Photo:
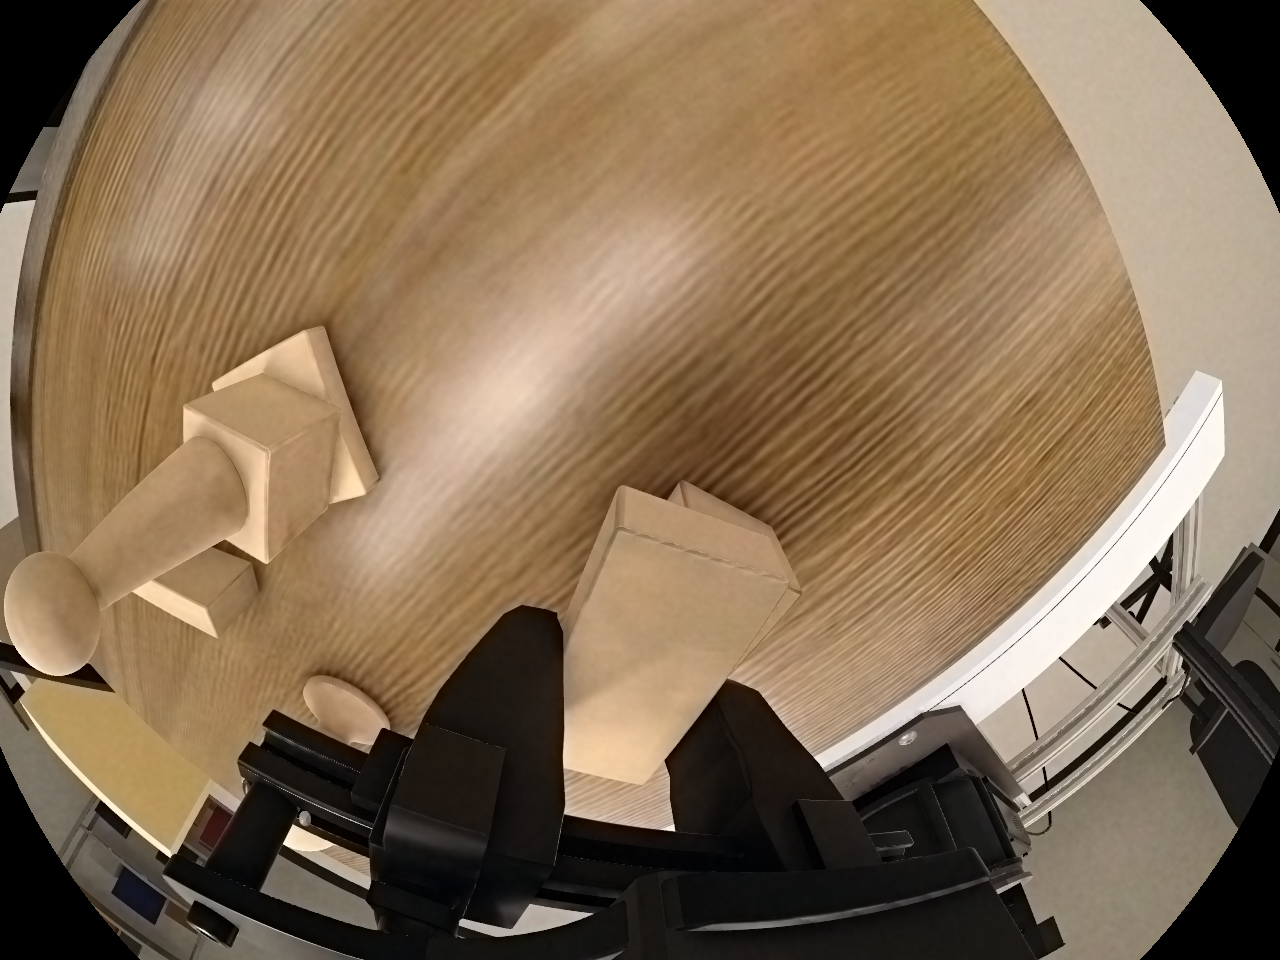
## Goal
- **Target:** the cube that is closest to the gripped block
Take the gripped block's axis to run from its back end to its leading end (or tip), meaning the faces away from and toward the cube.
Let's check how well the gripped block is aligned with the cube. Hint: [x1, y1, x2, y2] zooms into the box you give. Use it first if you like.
[330, 210, 930, 810]
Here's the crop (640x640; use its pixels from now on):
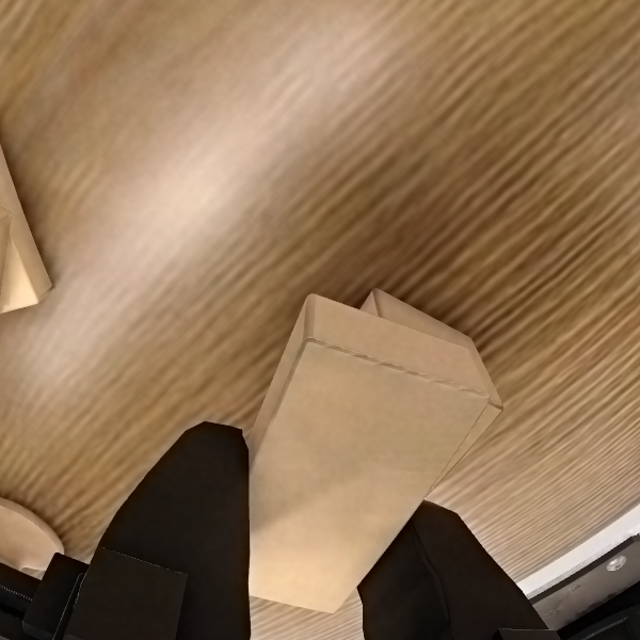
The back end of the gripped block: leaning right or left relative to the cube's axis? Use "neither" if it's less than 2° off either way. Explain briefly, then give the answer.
Leading end at [323, 457]
10 mm back along its center line: [323, 496]
If it were straight, that would be at [323, 497]
The difference has a component of 0.8 px right
At about 5.94 px/mm, that's 0.8 / 5.94 = 0.1 mm
Its back end leans asin(0.1 / 10) = 1° that way, so its leading end points left
Answer: neither
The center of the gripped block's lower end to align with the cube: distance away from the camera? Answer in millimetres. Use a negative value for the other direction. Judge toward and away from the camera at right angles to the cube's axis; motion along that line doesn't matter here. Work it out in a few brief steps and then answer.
Leading end at [323, 457], cube at [410, 436]
Gap along the axis ≈ 10.4 mm
Pushed straight on, it lands at [323, 422]
Its miss has a component of 23.3 px toward the camera
Scale that way ≈ 3.73 px/mm
Offset = 23.3 / 3.73 = 6.2 mm
Answer: 6.2
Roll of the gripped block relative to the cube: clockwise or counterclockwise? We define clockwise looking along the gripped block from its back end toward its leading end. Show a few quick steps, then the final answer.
Across its leading end, its midline runs from [248, 435] to [393, 476]
Matched to the cube, that would run from [252, 428] to [388, 482]
So it's rolled about 7° counterclockwise
Answer: Counterclockwise
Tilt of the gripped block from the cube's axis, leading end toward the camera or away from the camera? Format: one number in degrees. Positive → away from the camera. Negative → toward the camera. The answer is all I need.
1
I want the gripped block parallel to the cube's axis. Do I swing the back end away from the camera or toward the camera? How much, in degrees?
1° away
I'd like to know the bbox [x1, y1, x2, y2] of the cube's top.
[312, 352, 508, 501]
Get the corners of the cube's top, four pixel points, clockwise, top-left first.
[390, 352], [508, 408], [425, 501], [312, 460]
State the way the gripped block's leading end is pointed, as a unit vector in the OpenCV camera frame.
[-0.02, -0.40, 0.92]
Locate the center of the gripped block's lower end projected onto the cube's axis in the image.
[417, 471]
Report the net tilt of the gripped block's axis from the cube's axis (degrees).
1
